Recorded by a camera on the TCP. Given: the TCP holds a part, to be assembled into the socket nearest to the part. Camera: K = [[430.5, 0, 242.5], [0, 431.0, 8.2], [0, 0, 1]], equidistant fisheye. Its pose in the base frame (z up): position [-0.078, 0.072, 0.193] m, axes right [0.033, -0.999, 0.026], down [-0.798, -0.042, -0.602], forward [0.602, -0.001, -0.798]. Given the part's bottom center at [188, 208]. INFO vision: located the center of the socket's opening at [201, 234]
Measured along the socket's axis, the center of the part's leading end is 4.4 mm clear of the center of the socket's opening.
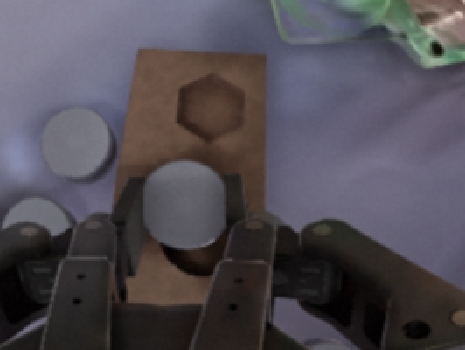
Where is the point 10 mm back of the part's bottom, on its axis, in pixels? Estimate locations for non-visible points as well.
[185, 205]

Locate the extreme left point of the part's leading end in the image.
[146, 205]

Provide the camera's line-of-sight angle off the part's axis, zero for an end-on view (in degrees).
8

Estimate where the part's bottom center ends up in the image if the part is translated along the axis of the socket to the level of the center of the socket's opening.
[189, 210]

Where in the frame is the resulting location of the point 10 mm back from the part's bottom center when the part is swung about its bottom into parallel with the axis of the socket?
[185, 203]

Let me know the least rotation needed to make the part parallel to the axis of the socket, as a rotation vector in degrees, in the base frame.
[0, 4, 0]

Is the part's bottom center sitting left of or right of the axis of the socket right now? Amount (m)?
0.005 m left

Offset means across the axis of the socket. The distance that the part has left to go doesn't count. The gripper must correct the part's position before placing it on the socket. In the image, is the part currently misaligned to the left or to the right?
To the left

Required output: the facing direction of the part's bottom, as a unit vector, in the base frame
[0.07, 0.00, -1.00]

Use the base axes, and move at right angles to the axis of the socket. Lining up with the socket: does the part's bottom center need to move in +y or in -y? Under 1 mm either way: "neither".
-y

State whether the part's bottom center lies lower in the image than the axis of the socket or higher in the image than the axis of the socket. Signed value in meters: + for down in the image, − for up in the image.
-0.010

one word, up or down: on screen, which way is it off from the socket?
up

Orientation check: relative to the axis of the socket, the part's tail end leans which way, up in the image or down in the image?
Down

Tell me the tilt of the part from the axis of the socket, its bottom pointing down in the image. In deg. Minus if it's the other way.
-4
